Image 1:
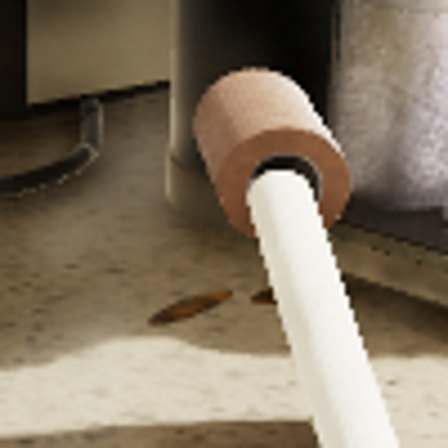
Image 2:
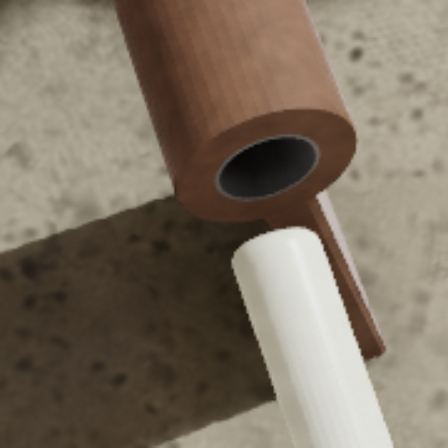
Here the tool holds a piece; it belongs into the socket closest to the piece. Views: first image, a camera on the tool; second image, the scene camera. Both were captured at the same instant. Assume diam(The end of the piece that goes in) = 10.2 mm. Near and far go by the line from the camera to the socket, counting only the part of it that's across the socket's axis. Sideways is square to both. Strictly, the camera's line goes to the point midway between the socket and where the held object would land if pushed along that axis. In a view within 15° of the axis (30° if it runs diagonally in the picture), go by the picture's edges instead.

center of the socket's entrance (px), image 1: [285, 186]
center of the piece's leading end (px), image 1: [277, 190]
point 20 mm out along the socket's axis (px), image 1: [303, 223]
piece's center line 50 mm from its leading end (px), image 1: [330, 385]
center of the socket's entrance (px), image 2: [267, 168]
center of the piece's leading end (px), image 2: [271, 238]
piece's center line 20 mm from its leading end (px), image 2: [328, 412]
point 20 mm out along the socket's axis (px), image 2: [322, 320]
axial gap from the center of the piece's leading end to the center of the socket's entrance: 10.0 mm
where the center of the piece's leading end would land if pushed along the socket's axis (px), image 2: [244, 163]
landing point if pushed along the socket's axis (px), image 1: [269, 173]
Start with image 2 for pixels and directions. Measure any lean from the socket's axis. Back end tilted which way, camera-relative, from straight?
Away from the camera.
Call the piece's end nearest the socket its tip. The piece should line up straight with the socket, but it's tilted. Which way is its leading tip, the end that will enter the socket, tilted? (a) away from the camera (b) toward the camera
b
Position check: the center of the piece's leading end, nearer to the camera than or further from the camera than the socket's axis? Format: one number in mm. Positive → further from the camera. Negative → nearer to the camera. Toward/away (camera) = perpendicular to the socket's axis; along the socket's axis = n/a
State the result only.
-2.8
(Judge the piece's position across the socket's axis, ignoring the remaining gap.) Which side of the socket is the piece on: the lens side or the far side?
the lens side
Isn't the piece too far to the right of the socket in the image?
No
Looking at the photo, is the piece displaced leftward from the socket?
Yes
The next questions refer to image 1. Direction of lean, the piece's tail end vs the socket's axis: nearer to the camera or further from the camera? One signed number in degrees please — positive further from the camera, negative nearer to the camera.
16
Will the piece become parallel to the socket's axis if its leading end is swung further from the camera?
yes
